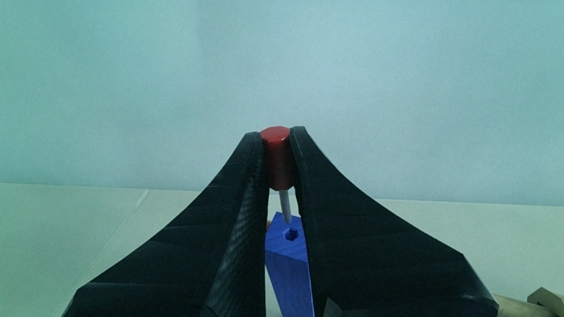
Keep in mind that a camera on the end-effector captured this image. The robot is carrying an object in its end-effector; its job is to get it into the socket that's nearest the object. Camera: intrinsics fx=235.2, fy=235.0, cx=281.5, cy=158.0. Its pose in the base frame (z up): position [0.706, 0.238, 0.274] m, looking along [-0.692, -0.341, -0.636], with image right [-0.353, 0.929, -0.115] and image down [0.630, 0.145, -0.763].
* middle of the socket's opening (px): [290, 234]
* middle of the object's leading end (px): [288, 222]
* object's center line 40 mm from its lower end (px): [277, 150]
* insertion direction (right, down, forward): [0.11, 0.76, 0.64]
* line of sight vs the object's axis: 44°
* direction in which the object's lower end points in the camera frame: [0.12, 0.86, 0.50]
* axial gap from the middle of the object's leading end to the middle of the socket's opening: 5 mm
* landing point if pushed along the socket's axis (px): [288, 228]
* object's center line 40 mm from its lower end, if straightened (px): [277, 159]
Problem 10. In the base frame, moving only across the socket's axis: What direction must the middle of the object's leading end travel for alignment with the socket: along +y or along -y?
+y
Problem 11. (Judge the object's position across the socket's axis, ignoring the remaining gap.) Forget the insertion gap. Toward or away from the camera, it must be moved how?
Toward the camera
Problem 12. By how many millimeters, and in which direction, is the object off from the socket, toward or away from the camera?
3 mm away from the camera
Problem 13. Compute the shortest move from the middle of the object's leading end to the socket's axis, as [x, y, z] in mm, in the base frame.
[2.9, 1.9, 0.0]
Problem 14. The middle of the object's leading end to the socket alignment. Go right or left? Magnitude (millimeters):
0 mm
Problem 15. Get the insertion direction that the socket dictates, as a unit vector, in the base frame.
[0.00, 0.00, -1.00]
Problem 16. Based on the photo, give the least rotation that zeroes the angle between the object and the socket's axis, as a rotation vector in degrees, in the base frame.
[-4, 9, 0]
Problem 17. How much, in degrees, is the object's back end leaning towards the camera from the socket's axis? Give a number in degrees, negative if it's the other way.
-9
